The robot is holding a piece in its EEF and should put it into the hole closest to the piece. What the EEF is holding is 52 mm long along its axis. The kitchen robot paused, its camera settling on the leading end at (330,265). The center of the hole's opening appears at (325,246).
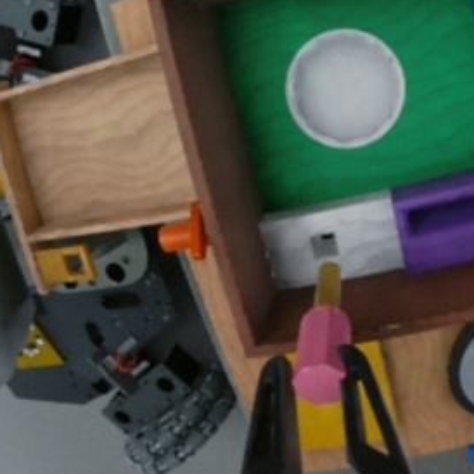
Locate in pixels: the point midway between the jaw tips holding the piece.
(319,349)
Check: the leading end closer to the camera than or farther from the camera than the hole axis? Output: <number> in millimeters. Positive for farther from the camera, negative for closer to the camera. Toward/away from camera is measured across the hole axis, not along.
-2.5
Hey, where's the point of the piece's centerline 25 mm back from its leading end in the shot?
(326,314)
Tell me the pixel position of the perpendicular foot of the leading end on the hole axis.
(320,271)
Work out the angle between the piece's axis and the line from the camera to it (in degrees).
29.4
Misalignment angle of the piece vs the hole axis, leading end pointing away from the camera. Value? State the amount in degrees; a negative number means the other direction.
-4.8
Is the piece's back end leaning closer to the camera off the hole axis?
no
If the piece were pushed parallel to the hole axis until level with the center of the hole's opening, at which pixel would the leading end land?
(334,240)
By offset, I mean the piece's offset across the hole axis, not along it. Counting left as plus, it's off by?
-2.3 mm
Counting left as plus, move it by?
2.3 mm
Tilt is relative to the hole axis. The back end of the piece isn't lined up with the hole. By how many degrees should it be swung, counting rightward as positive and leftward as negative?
-2.8°
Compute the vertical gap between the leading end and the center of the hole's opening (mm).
20.0
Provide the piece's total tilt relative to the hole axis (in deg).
5.5
